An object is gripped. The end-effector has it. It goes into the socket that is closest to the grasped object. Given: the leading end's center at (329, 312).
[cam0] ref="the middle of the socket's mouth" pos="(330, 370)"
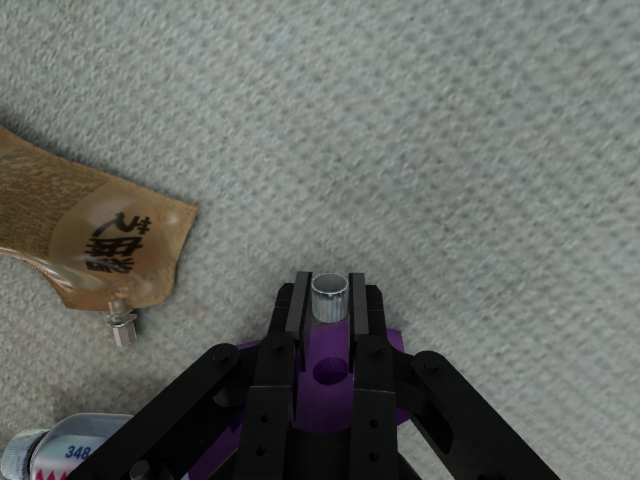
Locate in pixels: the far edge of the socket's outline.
(327, 357)
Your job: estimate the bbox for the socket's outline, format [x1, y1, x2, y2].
[312, 356, 348, 384]
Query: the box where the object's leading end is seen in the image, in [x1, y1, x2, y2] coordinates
[312, 302, 347, 324]
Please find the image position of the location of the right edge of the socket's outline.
(348, 366)
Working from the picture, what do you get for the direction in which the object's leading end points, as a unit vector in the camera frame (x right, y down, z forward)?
[0.02, 0.88, 0.47]
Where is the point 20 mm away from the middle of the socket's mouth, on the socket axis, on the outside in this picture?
(322, 336)
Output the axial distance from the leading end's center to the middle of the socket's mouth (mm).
27.2 mm
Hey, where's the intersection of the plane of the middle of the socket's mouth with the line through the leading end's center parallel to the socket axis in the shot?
(340, 358)
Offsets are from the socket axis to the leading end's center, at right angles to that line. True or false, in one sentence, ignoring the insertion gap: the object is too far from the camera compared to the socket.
True, it is too far from the camera.
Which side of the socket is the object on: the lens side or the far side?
the far side
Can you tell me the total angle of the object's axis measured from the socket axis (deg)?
9.9°
